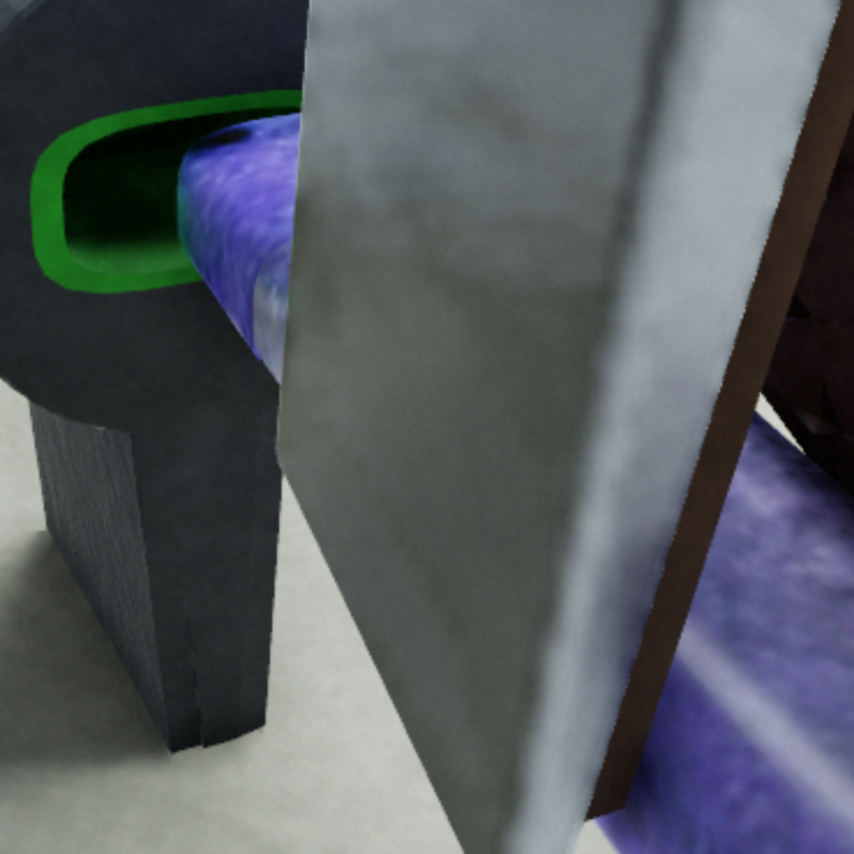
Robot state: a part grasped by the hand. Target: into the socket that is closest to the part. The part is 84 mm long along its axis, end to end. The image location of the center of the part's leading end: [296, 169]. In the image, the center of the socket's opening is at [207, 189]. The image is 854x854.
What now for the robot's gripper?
Swing the part's back end 5 degrees up in the image, pivoting on its leading end. Shift the part 6.0 mm left and 1.5 mm down in the image. Then guide it straight in.

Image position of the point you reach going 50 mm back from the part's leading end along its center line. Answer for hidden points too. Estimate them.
[641, 547]

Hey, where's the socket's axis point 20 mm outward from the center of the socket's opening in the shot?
[306, 286]

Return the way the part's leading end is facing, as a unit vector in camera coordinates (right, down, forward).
[-0.47, -0.31, 0.83]

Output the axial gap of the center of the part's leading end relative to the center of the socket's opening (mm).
3.1 mm

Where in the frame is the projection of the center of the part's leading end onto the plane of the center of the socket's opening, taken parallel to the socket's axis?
[281, 157]

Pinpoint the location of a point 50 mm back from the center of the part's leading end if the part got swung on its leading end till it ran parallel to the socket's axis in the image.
[650, 468]
